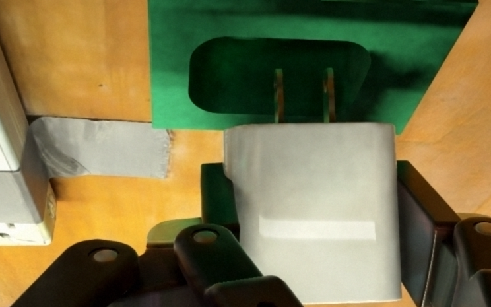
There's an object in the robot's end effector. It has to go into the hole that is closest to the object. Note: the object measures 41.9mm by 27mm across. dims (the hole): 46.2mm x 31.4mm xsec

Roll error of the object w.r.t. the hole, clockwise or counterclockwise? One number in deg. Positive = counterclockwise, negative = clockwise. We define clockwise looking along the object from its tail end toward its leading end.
2

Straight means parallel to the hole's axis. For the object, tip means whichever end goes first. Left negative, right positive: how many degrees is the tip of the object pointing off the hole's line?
3°

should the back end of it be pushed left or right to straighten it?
right

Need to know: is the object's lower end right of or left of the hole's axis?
Right

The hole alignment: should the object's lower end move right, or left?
Left

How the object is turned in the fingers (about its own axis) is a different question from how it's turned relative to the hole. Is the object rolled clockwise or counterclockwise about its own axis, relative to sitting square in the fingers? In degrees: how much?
1° counterclockwise

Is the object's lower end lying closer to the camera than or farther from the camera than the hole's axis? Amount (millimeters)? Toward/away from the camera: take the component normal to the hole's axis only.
5 mm closer

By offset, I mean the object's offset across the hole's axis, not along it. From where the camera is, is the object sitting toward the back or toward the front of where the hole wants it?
front

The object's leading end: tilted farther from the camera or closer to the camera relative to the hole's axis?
Closer

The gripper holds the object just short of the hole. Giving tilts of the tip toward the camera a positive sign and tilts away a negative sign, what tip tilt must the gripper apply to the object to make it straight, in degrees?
-23°

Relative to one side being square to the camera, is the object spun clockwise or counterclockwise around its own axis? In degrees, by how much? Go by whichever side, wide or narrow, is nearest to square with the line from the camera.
11° clockwise

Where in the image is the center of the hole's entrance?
(276, 79)

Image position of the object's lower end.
(302, 69)

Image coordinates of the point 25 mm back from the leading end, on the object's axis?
(305, 167)

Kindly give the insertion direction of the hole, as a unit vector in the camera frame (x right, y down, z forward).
[-0.02, -0.89, 0.45]

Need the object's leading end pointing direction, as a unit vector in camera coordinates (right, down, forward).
[-0.03, -1.00, 0.05]

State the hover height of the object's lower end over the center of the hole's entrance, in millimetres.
2

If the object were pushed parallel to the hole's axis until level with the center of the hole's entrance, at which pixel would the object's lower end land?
(302, 64)

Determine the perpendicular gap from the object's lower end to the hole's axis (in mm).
9
